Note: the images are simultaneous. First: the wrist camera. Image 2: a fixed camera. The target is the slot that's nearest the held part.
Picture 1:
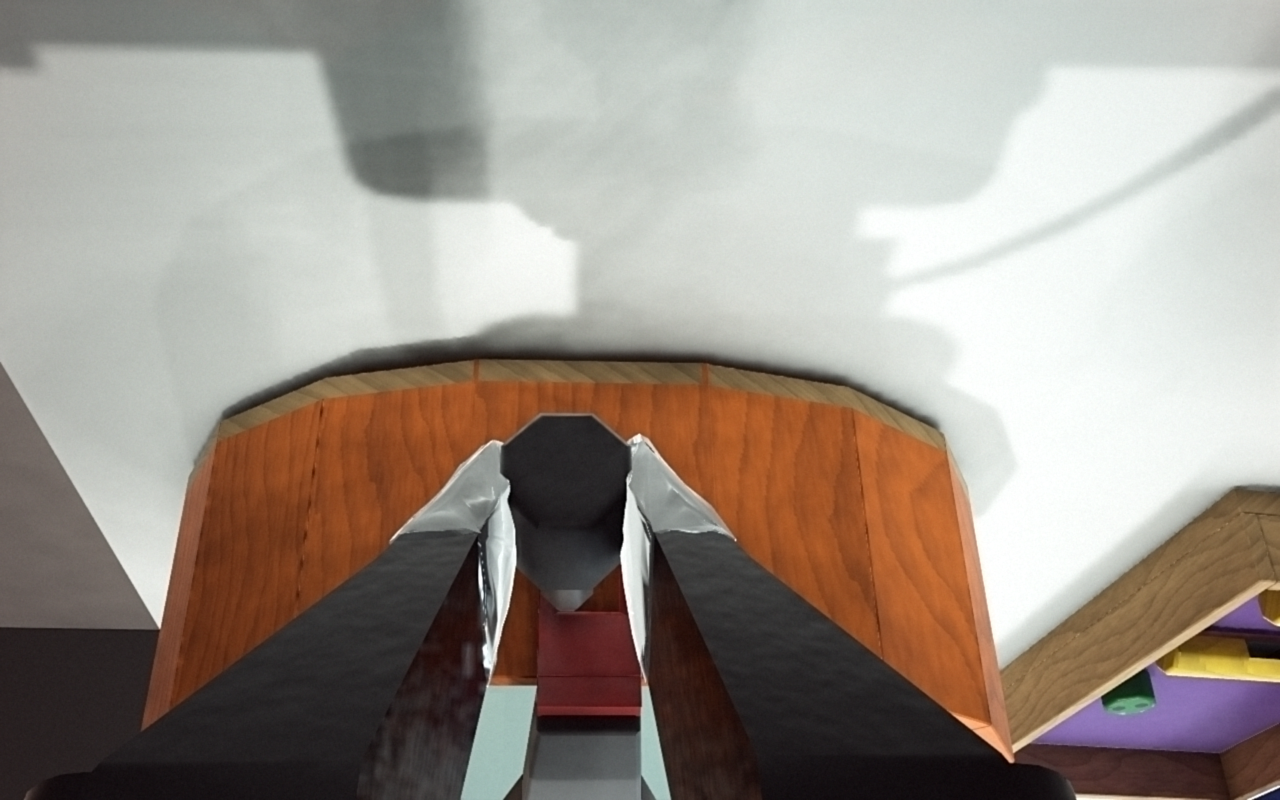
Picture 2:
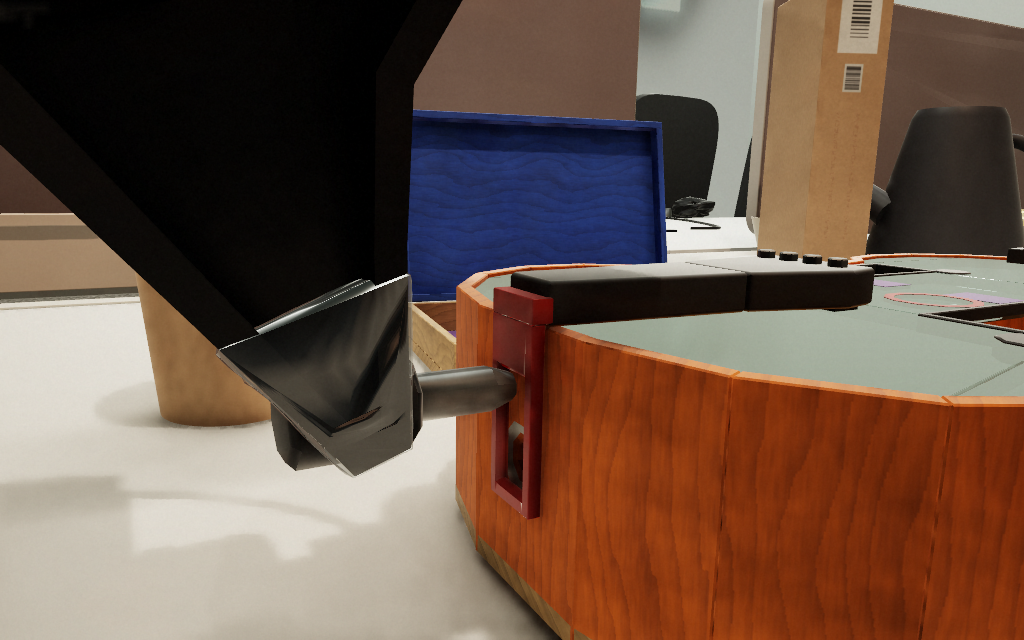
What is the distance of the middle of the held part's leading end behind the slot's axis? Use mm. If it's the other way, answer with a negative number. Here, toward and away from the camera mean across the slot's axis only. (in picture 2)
-7.1
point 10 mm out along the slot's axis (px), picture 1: (591, 512)
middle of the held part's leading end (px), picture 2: (511, 385)
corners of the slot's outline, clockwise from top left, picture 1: (559, 474), (621, 474), (622, 611), (557, 611)
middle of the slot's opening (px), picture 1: (590, 540)
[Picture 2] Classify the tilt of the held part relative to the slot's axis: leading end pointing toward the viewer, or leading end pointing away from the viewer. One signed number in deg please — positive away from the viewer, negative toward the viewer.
1
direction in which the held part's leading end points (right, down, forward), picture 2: [0.87, -0.07, 0.49]
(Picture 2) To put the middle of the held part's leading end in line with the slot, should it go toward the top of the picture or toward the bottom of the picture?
down
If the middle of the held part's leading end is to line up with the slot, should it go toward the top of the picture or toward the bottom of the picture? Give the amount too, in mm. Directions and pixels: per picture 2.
down, 8.6 mm
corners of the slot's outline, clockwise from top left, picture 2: (498, 364), (523, 377), (521, 497), (496, 478)
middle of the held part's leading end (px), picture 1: (567, 596)
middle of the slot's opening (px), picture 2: (509, 430)
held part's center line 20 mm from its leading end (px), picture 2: (412, 398)
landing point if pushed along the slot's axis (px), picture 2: (519, 384)
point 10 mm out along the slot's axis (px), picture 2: (463, 438)
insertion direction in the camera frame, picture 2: [0.88, -0.08, 0.48]
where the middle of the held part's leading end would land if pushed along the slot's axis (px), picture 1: (567, 601)
